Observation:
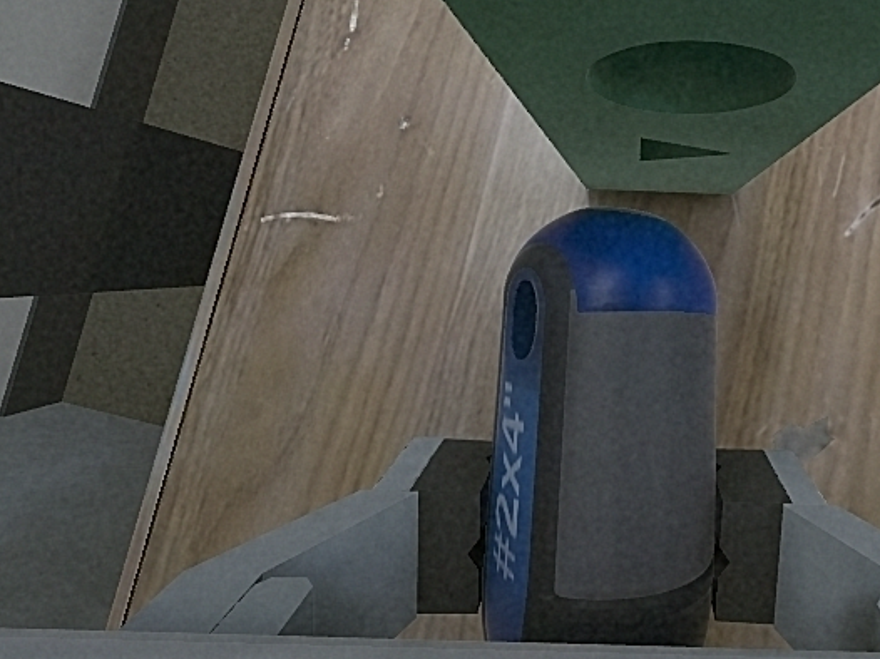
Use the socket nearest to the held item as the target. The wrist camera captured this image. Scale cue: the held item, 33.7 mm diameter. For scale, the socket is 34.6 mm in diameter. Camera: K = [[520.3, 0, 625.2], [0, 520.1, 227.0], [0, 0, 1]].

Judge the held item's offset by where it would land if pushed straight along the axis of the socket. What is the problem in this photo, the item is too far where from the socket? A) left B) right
A
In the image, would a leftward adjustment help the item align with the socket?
No
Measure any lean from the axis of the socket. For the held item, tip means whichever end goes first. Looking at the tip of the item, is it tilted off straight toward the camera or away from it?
Away
